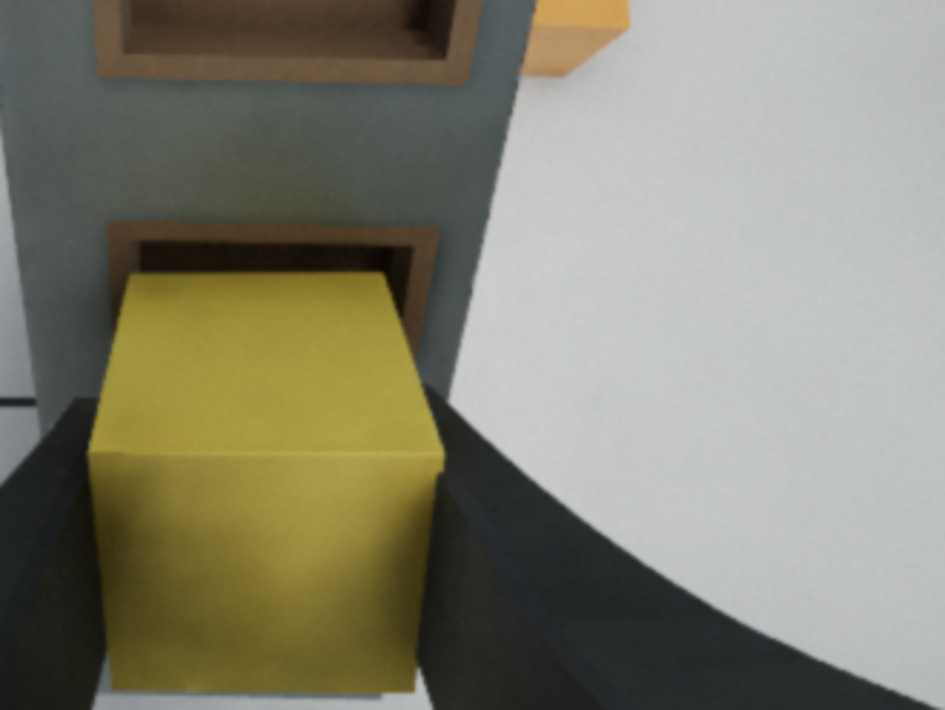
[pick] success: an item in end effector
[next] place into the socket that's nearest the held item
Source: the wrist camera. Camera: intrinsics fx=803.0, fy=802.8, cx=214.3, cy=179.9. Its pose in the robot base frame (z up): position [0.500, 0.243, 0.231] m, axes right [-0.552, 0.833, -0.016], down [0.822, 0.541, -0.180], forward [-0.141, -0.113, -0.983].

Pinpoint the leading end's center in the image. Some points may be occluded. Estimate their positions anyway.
[255, 377]
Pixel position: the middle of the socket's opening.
[265, 351]
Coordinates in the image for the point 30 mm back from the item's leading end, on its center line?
[261, 518]
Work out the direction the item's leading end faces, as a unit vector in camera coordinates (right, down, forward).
[0.02, -0.40, 0.92]
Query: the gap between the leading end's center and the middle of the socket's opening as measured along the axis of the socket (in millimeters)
3.7 mm
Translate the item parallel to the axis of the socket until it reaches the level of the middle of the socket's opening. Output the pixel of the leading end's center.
[254, 361]
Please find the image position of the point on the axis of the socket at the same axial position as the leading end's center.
[266, 367]
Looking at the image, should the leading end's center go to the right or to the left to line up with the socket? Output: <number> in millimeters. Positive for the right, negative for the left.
+1.9
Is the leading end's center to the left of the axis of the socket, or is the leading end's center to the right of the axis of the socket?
Left
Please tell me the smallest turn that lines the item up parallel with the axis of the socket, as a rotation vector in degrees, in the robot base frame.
[-4, 5, 0]
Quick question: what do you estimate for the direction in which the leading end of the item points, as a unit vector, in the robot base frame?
[-0.47, -0.30, -0.83]
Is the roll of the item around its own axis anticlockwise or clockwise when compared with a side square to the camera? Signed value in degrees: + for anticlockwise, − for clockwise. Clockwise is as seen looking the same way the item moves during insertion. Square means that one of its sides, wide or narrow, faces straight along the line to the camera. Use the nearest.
-2
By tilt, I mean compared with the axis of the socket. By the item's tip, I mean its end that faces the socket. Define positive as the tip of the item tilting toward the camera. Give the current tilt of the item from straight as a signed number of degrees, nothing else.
-6
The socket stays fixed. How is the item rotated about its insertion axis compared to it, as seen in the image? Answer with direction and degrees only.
counterclockwise 2 degrees
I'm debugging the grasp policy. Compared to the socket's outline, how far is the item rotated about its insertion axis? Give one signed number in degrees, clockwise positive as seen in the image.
-2°
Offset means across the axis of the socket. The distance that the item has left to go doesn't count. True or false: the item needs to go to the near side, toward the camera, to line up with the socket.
True
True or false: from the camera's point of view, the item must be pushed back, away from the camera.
False
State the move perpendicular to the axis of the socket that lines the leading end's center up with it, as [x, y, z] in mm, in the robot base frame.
[-2.4, 0.5, 1.5]
